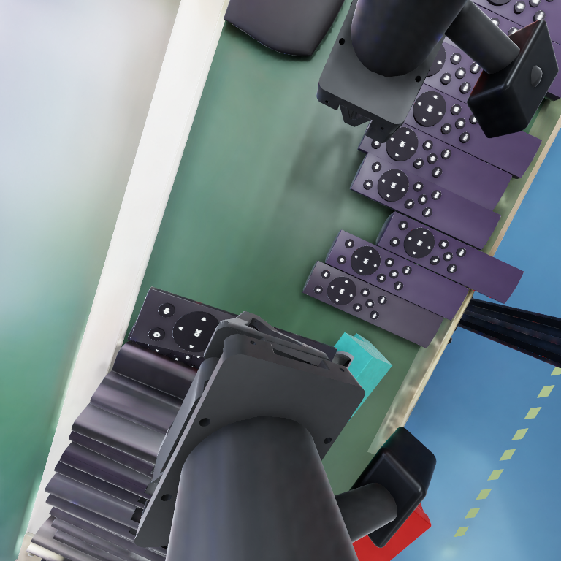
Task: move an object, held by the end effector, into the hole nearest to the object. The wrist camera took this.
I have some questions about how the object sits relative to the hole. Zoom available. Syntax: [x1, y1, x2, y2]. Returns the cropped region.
[160, 280, 370, 490]
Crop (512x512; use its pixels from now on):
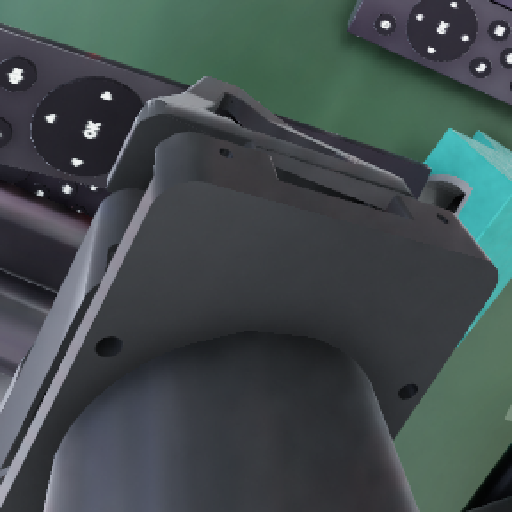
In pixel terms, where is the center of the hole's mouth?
(418, 223)
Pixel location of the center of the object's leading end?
(399, 203)
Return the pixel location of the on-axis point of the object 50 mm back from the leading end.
(295, 173)
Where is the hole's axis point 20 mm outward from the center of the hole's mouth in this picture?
(389, 215)
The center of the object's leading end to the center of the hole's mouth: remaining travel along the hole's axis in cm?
0.9 cm
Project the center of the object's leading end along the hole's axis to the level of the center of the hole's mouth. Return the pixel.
(412, 207)
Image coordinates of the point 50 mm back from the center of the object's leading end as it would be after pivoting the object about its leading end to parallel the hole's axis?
(317, 177)
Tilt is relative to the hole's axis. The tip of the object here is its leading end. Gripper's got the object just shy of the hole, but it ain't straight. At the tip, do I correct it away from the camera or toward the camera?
Away
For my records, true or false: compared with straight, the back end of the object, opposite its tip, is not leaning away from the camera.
False
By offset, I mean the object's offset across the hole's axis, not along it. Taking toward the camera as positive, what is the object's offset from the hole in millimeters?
-4 mm
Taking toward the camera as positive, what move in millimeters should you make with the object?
4 mm
